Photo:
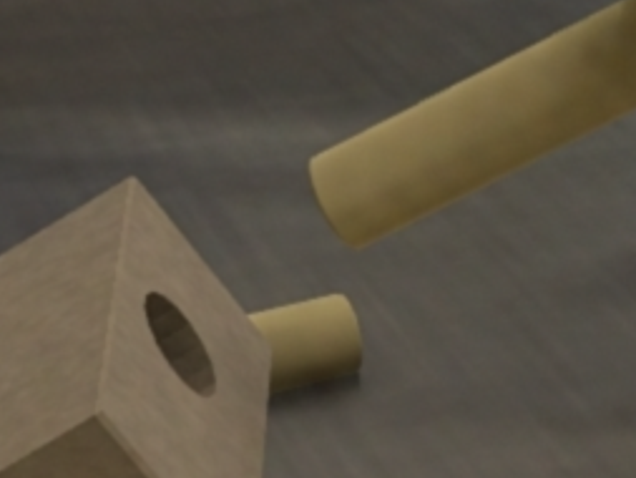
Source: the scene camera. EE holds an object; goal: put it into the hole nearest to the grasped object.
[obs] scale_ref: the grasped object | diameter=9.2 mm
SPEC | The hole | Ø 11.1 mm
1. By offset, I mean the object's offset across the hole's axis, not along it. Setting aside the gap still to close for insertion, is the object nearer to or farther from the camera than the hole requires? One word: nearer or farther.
nearer

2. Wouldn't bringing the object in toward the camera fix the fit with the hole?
No

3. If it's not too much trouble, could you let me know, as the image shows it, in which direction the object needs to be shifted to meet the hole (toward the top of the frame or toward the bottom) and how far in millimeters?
Toward the bottom of the frame, 4 mm

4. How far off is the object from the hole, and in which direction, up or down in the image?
4 mm up

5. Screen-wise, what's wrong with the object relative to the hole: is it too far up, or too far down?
It's too far up on the screen.

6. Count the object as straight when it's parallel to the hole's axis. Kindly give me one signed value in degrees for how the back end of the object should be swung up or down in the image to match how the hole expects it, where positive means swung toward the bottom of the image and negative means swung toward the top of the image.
-3.8°

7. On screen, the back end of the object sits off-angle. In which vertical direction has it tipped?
Down
